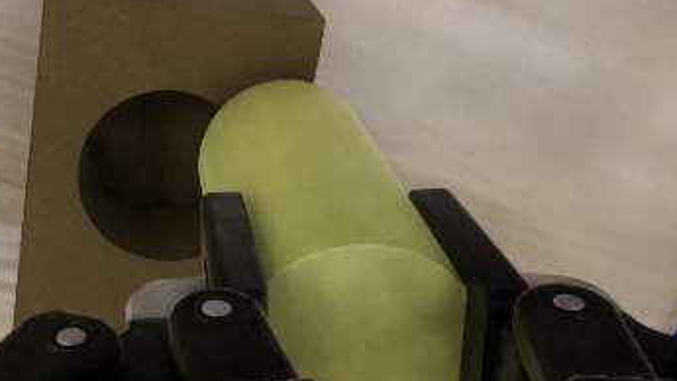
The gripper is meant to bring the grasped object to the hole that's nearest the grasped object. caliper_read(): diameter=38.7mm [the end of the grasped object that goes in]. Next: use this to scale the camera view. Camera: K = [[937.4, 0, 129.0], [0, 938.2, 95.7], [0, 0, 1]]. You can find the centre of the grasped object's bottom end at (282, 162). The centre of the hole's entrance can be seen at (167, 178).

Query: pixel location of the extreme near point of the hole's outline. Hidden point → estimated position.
(149, 91)
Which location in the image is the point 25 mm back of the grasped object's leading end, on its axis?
(300, 210)
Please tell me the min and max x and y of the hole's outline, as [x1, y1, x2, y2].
[77, 90, 258, 261]
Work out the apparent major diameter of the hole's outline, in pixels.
180
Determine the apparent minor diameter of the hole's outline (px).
169
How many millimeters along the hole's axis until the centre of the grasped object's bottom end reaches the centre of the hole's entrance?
3.3 mm
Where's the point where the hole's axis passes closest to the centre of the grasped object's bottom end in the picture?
(167, 183)
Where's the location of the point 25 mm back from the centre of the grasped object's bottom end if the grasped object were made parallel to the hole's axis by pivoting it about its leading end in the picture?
(299, 208)
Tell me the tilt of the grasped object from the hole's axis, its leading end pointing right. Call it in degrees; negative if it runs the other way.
0
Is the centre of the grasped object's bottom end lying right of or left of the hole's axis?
right
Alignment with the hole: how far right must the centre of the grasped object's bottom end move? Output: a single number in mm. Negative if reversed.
-26.1
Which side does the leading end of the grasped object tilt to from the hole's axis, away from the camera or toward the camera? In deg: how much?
1 deg toward
